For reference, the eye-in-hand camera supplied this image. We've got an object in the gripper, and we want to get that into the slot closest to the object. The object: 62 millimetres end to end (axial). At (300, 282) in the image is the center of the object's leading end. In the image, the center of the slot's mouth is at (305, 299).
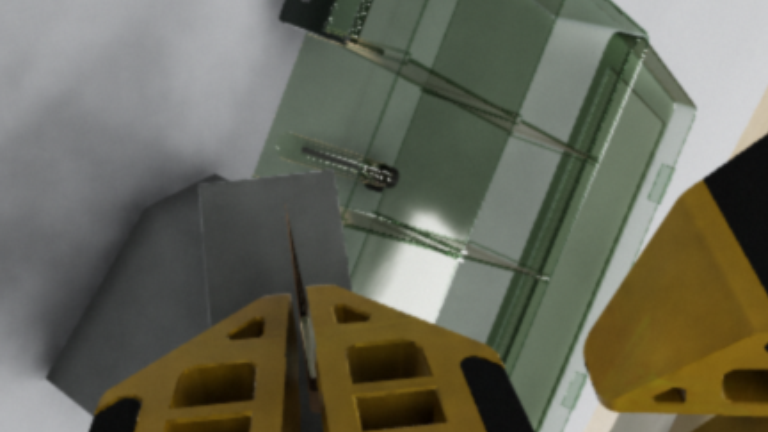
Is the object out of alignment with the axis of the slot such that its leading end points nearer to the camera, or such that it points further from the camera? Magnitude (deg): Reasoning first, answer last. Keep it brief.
If it were straight, the object would be seen about 27° from end-on
It's seen about 13° from end-on
Its rear end leans 27 - 13 = 14° nearer to the camera, so its leading end points further from the camera
Answer: further, 14°
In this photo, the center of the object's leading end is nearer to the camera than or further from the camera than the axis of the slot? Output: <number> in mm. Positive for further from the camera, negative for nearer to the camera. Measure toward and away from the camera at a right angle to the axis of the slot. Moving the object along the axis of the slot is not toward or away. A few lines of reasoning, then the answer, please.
Leading end at (300, 282), slot at (305, 299)
Gap along the axis ≈ 8.0 mm
Pushed straight in, it lands at (302, 300)
Its miss has a component of 0.4 px nearer to the camera
Scale that way ≈ 4.29 px/mm
Offset = 0.4 / 4.29 = 0.1 mm
Answer: -0.1
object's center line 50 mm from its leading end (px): (290, 207)
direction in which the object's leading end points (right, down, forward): [-0.07, 0.24, 0.97]
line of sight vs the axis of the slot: 26°
